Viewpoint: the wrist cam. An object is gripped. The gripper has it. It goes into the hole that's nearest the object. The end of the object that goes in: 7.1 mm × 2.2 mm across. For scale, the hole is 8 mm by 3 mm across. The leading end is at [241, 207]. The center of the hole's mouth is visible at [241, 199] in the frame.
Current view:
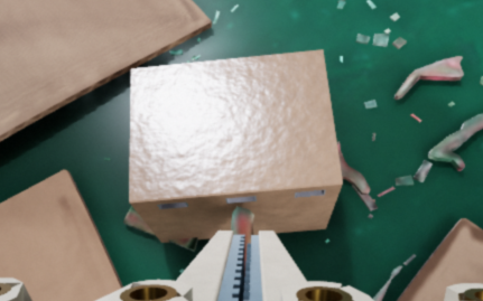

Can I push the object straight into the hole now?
No. Turn the object 4° counterclockwise, as seen from its tail end. Shift the object 2 mm toward the camera. Then slide it straight in.
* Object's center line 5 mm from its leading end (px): [242, 223]
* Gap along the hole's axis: 1 mm
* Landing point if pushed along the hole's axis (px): [241, 202]
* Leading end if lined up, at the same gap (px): [241, 204]
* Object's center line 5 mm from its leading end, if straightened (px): [242, 222]
